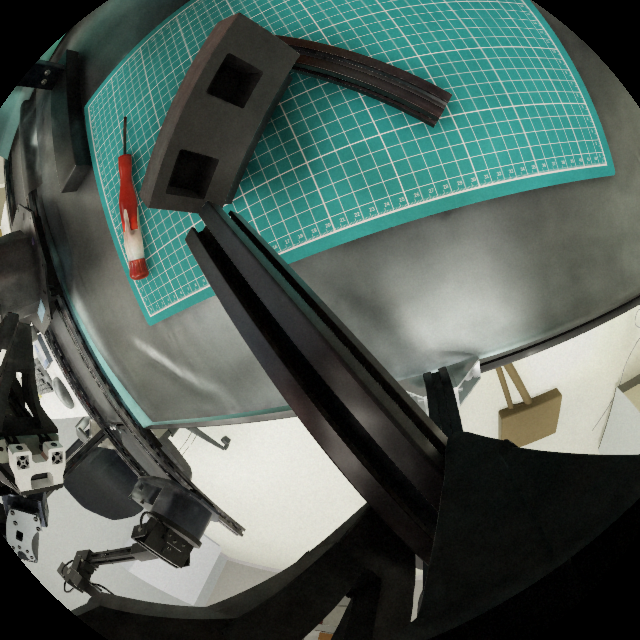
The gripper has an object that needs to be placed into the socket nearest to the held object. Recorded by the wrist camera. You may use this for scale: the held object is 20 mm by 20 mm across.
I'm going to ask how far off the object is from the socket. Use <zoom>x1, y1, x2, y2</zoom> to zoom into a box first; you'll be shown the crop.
<zoom>90, 80, 320, 310</zoom>
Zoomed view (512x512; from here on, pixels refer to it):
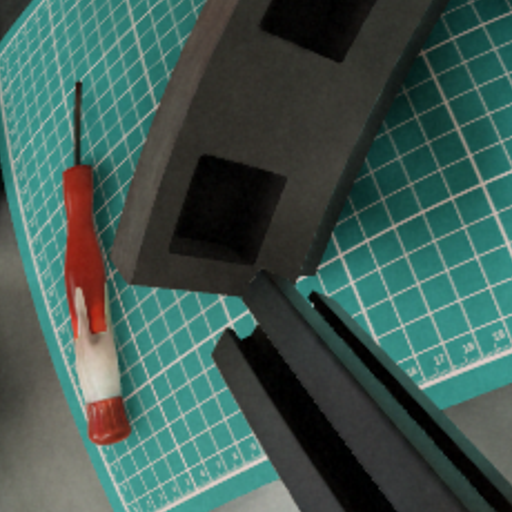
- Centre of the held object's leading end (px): (274, 327)
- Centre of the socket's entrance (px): (228, 212)
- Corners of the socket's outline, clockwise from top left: (201, 153), (288, 176), (254, 266), (167, 253)
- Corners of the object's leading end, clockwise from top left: (259, 267), (338, 301), (288, 380), (209, 358)
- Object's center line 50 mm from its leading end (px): (400, 492)
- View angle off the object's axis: 36°
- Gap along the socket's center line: 26.8 mm
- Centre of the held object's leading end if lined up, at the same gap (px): (279, 244)
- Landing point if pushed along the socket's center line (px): (226, 284)
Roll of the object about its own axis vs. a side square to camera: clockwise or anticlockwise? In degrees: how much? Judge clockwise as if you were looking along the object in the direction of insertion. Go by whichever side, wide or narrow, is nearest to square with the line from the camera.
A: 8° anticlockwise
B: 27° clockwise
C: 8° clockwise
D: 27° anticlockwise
D
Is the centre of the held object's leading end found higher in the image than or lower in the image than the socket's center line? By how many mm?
Lower, 16.3 mm
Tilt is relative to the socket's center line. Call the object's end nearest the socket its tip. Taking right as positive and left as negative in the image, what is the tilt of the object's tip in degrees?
6°
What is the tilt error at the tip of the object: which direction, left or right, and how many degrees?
Right, 6°
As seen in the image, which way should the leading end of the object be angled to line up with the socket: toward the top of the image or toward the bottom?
bottom
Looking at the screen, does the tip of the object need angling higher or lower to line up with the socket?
Lower
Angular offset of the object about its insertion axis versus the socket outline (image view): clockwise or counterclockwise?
clockwise
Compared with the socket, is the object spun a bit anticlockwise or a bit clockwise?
clockwise
